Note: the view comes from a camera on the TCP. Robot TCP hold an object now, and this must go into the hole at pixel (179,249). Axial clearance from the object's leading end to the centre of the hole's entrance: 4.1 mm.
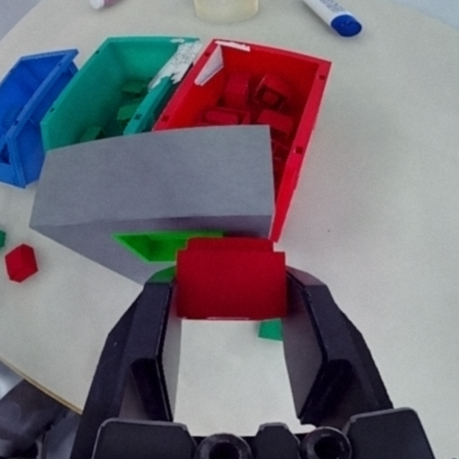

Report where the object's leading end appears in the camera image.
(228, 248)
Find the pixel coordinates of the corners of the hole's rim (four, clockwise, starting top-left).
(117, 236), (222, 232), (229, 260), (150, 261)
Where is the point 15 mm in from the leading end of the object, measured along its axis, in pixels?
(228, 293)
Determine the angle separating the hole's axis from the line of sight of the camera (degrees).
74
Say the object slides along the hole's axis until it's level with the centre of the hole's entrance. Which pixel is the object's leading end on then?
(228, 237)
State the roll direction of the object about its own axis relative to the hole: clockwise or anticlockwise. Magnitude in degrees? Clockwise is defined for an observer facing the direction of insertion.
7° clockwise
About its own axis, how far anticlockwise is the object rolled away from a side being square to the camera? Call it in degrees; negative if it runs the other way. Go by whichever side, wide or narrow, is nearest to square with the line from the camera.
-3
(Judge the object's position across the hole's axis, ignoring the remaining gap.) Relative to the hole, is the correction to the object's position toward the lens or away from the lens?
Away from the lens
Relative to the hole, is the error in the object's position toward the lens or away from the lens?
Toward the lens
